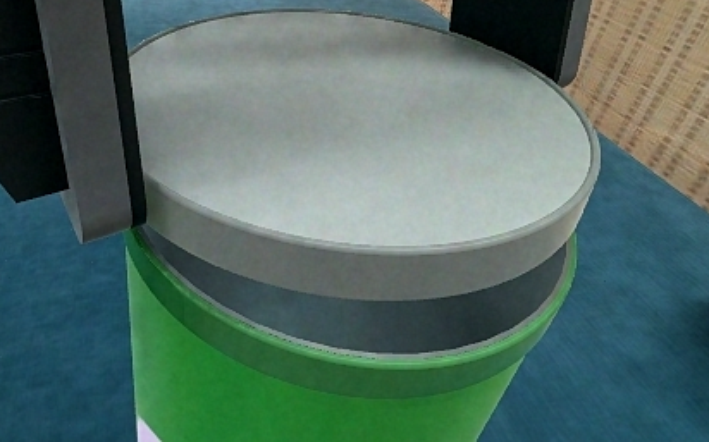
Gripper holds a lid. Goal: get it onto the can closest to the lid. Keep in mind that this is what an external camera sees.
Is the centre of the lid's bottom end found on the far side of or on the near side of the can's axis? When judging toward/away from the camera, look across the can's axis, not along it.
Far side
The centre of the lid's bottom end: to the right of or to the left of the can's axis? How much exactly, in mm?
Left, 2.4 mm
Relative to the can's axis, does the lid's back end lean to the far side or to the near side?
Far side
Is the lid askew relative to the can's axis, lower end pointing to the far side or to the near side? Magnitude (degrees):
Near side, 2 deg
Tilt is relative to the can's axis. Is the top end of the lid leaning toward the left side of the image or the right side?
Left side
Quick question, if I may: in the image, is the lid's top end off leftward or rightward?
It is off 3° leftward.
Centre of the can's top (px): [341, 160]
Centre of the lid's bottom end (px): [333, 121]
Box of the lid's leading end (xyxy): [103, 38, 582, 302]
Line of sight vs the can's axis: 54 deg
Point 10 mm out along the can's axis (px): [352, 106]
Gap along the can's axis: 5.1 mm
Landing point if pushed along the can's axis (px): [328, 147]
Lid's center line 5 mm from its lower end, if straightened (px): [338, 93]
